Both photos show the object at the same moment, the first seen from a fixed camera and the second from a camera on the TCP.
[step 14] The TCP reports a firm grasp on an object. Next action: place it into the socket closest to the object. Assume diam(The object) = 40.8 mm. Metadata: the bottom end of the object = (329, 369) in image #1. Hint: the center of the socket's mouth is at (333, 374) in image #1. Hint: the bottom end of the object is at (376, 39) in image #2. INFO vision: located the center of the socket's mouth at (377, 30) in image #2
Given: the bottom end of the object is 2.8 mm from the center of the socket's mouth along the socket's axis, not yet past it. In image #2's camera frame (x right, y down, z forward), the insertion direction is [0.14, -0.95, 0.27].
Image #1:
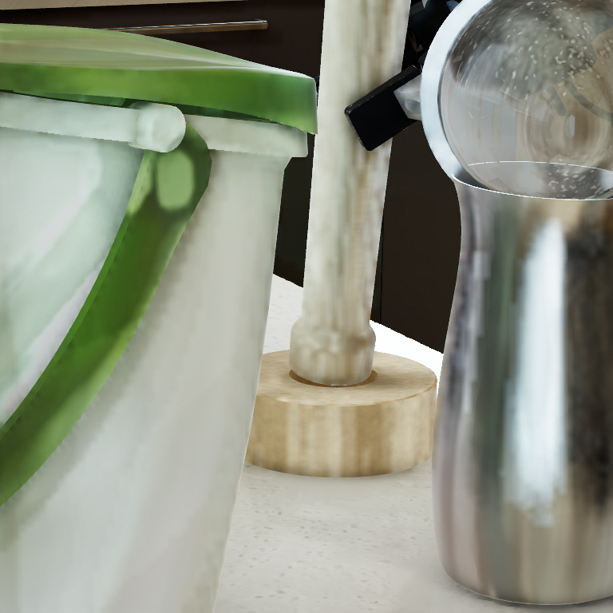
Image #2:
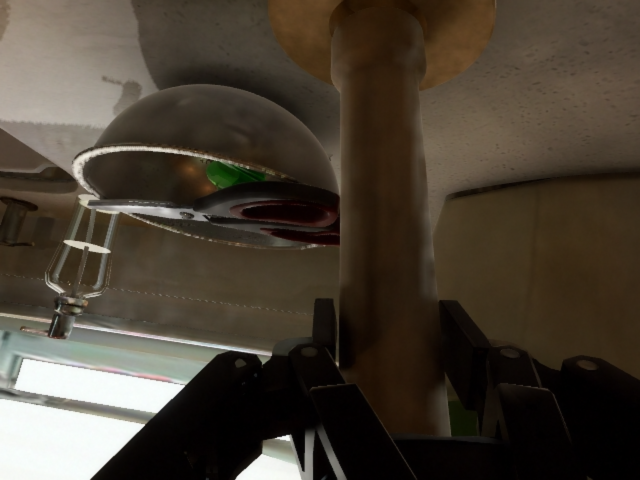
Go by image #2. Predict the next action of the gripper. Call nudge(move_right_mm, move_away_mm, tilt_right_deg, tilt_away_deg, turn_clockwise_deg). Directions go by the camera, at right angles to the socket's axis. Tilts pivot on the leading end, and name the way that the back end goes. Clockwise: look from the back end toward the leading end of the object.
nudge(-0.3, -2.1, -8, 1, 0)
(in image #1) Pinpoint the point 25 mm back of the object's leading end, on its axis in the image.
(334, 320)
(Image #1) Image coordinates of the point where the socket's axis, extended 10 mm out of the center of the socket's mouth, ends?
(333, 354)
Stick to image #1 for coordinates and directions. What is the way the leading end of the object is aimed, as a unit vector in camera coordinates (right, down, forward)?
[-0.09, 0.93, 0.37]
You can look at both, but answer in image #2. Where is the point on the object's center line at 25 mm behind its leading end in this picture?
(378, 87)
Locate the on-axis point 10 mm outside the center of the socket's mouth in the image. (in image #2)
(374, 49)
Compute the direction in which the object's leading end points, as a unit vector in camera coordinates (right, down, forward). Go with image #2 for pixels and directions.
[0.00, -0.95, 0.30]
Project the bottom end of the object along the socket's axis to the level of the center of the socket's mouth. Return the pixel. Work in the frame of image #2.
(377, 33)
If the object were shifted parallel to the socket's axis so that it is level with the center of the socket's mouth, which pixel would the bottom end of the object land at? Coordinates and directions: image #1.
(329, 375)
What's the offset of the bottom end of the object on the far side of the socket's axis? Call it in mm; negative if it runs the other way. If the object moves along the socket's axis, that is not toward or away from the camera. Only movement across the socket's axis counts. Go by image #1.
-1.1
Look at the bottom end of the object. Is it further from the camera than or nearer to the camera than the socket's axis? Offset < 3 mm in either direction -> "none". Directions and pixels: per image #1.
none
